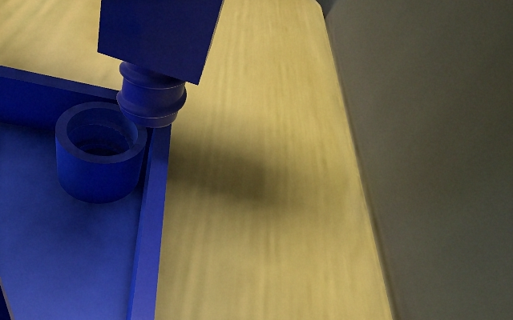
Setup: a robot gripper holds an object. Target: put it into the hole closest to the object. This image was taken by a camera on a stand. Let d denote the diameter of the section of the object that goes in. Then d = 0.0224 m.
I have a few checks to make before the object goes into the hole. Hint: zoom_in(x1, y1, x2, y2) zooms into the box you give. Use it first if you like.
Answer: zoom_in(0, 0, 250, 250)
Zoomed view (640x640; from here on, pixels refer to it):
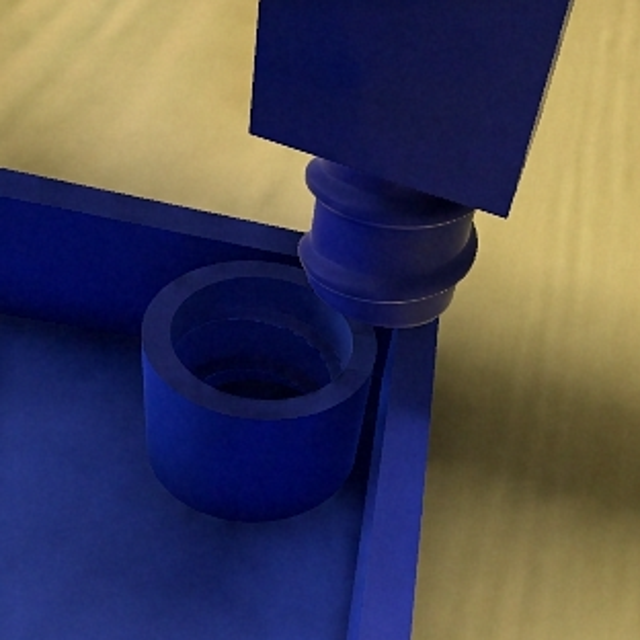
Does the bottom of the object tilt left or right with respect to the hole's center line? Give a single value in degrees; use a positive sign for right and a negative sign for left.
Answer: 0
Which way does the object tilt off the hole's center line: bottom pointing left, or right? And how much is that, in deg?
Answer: 0 degrees
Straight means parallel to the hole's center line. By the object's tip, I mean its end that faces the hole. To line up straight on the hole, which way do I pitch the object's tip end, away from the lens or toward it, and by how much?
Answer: Away from the lens, 7°
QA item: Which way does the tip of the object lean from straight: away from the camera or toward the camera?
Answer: The tip leans 7° toward the camera.
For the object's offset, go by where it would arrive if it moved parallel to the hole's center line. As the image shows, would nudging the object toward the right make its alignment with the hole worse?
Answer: Yes
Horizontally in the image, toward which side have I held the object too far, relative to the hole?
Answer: The right.
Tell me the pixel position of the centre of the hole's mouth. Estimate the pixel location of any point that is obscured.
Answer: [264, 335]
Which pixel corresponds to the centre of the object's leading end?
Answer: [380, 283]
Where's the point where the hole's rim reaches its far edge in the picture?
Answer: [275, 278]
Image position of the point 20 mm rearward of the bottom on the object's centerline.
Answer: [404, 159]
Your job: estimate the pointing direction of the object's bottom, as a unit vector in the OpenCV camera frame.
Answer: [-0.34, 0.71, 0.61]
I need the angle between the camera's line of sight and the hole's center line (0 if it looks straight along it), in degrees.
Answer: 44
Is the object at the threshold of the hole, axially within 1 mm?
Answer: no
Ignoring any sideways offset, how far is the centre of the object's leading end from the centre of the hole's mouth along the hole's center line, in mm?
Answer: 13 mm
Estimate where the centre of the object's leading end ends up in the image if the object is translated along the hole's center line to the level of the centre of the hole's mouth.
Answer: [368, 346]
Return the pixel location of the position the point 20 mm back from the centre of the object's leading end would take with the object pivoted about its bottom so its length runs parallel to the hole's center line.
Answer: [402, 169]
